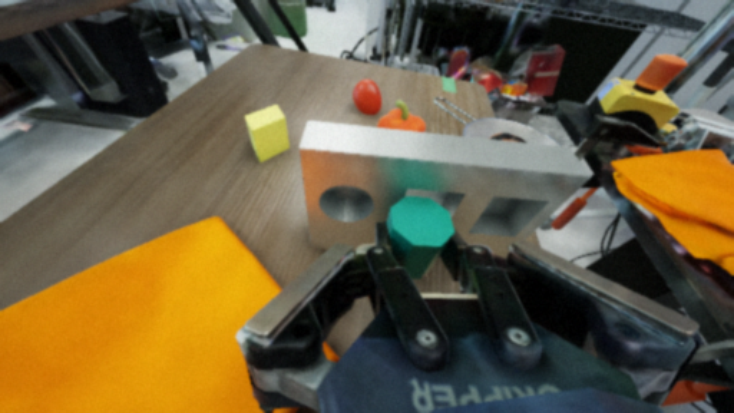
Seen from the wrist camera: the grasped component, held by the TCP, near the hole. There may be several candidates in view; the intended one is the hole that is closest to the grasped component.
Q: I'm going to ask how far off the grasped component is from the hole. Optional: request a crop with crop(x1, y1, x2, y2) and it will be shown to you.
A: crop(330, 130, 490, 290)
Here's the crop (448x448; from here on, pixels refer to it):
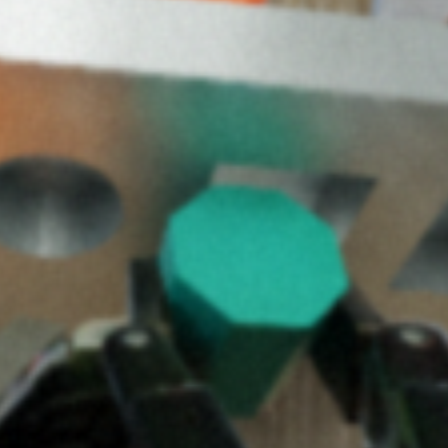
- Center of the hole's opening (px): [272, 229]
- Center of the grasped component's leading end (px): [224, 241]
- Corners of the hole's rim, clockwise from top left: [217, 163], [379, 178], [319, 283], [182, 272]
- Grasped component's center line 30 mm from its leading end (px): [239, 348]
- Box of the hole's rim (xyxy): [182, 163, 379, 283]
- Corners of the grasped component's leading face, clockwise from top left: [207, 181], [285, 188], [238, 291], [172, 287]
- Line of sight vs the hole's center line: 51 degrees
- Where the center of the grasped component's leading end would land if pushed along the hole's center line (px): [223, 234]
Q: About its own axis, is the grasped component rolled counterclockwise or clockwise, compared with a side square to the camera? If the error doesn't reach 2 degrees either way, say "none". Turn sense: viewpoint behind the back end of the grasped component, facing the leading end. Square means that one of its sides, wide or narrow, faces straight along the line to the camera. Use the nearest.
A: Clockwise
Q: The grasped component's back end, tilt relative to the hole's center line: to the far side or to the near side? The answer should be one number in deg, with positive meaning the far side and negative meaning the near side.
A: 0
